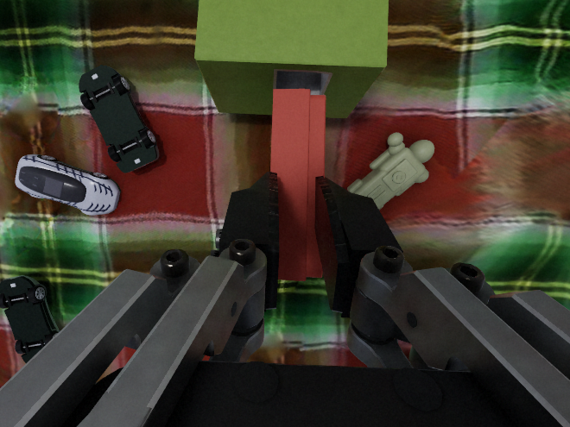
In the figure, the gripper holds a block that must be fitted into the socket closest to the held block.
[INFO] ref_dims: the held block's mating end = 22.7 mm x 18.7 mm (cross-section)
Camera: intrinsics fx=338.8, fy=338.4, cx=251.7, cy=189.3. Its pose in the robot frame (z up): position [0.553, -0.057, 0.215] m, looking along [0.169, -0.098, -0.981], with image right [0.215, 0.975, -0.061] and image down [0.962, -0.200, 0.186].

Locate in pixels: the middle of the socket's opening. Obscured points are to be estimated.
[300, 84]
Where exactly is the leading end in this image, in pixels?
[299, 100]
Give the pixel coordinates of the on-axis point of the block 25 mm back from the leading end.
[297, 163]
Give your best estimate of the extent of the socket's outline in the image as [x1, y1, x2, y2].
[275, 70, 329, 96]
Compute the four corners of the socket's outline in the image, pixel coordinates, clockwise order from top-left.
[277, 70], [329, 72], [320, 96], [275, 94]
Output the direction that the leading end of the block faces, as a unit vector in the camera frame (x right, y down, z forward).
[0.04, -0.99, 0.10]
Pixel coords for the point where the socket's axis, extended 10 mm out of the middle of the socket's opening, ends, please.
[299, 107]
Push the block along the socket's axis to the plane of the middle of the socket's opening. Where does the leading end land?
[301, 74]
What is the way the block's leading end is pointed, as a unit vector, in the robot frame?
[-0.93, 0.23, -0.29]
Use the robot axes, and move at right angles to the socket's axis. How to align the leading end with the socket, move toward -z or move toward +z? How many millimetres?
9.6 mm -z
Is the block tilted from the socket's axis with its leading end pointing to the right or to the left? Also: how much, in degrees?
1° left
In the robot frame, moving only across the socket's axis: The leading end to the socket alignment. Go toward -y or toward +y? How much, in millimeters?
0.1 mm -y
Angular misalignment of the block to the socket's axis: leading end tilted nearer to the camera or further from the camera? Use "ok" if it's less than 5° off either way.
ok
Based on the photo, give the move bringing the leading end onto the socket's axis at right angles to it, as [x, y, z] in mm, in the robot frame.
[2.9, -0.1, -9.6]
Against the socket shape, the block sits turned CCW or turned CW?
CCW
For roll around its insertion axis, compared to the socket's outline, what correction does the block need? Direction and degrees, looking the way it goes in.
Clockwise 6°
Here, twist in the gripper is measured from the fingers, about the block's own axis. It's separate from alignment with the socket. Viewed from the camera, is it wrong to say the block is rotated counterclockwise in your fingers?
No
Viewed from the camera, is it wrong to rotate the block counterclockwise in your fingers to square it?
Yes
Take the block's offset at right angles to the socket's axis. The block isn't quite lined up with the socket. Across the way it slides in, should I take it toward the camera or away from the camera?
away
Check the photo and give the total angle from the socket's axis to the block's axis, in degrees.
1
